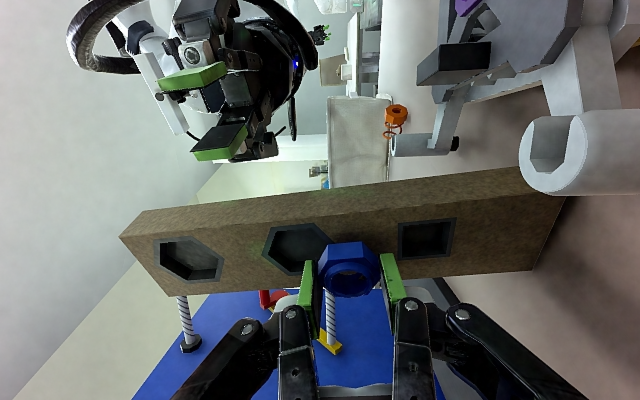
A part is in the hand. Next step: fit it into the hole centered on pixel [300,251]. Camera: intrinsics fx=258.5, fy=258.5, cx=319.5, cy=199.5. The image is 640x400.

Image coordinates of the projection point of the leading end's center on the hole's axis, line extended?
(298, 264)
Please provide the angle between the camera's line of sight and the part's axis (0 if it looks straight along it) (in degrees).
49
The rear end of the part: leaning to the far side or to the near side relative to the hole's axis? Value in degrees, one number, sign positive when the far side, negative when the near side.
-1
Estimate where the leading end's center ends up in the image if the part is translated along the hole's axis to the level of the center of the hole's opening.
(346, 249)
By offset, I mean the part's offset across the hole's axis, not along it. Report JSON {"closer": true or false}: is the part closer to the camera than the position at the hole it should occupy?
{"closer": true}
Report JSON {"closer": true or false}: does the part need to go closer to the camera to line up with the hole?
{"closer": false}
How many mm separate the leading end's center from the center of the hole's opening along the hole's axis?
11 mm
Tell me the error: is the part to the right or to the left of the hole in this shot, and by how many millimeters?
To the right, 31 millimeters
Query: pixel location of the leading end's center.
(347, 262)
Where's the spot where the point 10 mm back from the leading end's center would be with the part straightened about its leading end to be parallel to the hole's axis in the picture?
(348, 275)
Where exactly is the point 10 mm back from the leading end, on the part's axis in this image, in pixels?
(348, 275)
